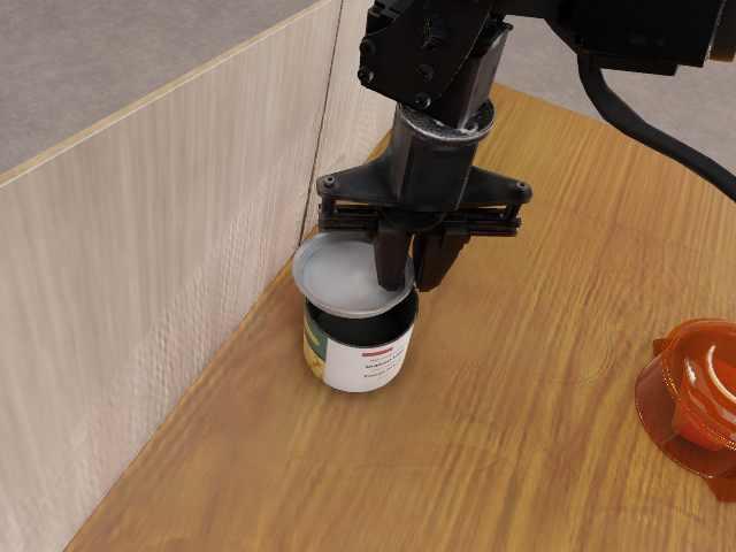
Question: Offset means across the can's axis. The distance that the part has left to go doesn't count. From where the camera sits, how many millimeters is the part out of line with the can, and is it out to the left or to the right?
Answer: 6.8 mm, to the left
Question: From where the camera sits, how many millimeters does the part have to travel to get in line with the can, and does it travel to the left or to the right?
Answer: 6.8 mm, to the right
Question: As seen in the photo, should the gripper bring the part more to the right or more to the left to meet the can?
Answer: It should bring it more to the right.
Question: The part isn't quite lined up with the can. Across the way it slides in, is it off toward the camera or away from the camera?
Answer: away
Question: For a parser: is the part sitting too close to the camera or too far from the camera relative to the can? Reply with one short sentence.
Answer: It is too far from the camera.
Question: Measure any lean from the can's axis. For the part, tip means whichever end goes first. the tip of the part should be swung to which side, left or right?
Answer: left
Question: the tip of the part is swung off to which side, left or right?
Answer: right
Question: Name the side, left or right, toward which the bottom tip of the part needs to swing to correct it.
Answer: left
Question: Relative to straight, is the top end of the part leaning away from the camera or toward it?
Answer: It leans 8 degrees away from the camera.
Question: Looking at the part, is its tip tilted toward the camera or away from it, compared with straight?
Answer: toward
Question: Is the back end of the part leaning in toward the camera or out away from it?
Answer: away
